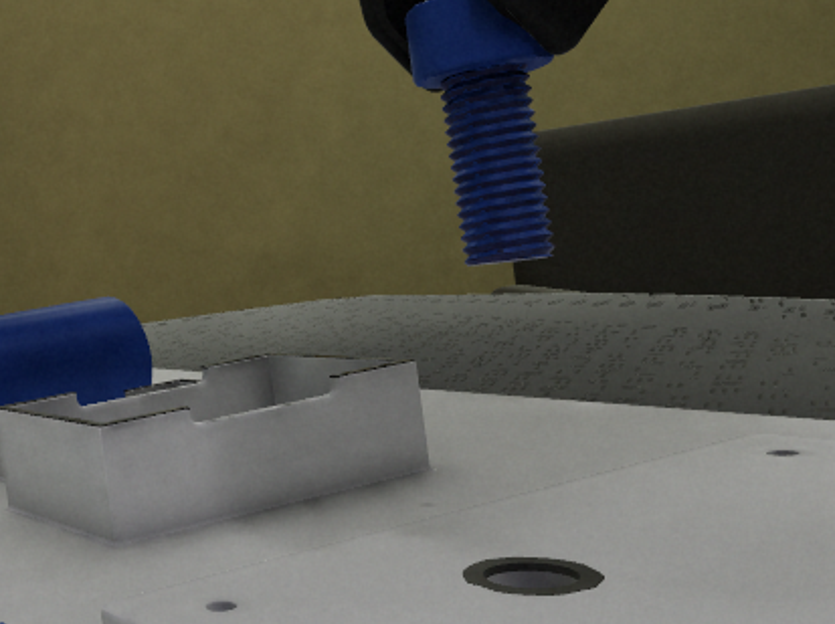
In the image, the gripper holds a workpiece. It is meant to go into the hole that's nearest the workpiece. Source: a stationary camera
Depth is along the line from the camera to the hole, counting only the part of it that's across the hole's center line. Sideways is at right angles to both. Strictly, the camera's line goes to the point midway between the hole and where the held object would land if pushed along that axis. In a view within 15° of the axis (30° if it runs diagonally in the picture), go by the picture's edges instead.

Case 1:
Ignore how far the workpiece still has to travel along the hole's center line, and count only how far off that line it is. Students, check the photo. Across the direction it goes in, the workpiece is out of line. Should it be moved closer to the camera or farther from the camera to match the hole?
Farther

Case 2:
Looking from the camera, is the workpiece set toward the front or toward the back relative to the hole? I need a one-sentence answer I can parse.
It is set toward the front.

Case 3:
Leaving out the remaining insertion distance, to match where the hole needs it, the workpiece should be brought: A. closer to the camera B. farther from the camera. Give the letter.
B

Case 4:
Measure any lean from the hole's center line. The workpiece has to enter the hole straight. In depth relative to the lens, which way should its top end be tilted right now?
Toward the lens

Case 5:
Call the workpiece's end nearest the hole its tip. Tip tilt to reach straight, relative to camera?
5.9° away from the camera.

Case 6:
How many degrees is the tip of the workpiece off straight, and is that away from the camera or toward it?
5.9°, toward the camera

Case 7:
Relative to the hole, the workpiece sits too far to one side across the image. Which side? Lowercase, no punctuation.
right

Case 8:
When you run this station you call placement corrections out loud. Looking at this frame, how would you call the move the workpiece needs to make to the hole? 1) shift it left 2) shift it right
1

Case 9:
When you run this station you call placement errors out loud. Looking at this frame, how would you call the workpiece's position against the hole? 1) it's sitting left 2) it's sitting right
2
